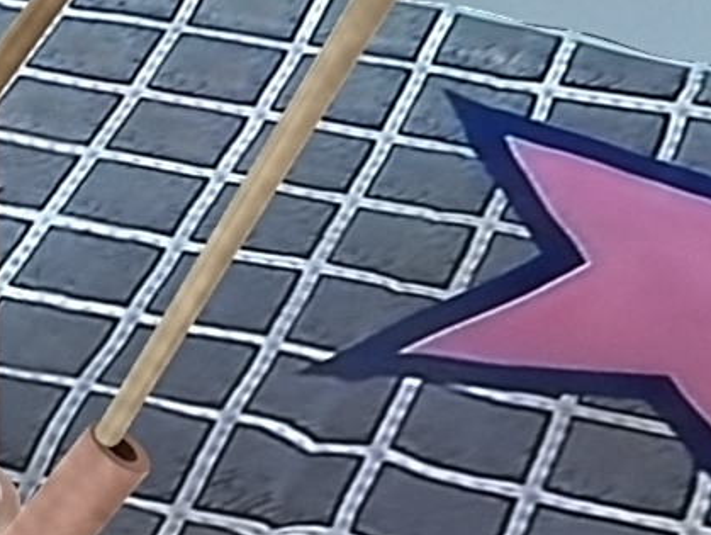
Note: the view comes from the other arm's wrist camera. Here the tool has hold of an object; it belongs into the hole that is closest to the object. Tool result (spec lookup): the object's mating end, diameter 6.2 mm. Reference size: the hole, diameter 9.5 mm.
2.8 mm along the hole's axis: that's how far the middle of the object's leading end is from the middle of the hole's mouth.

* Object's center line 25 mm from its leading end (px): (158, 351)
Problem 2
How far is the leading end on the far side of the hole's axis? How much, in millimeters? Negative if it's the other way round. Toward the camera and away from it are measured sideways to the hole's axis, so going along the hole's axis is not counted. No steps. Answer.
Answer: -8.0
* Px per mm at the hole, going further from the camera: 1.9
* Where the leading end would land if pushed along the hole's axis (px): (97, 448)
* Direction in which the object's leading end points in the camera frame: [-0.49, 0.74, 0.46]
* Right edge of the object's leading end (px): (115, 446)
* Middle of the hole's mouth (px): (120, 447)
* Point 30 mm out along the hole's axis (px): (197, 351)
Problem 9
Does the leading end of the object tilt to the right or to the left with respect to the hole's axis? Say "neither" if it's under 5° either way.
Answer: Right
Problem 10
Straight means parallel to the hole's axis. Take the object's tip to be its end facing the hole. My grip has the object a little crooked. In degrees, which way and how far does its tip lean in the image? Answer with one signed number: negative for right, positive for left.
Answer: -7°
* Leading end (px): (104, 439)
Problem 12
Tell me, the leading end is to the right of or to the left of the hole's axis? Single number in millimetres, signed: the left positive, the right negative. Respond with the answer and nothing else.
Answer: 3.7
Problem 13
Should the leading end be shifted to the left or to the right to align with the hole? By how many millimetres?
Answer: 3.7 mm right
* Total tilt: 7°
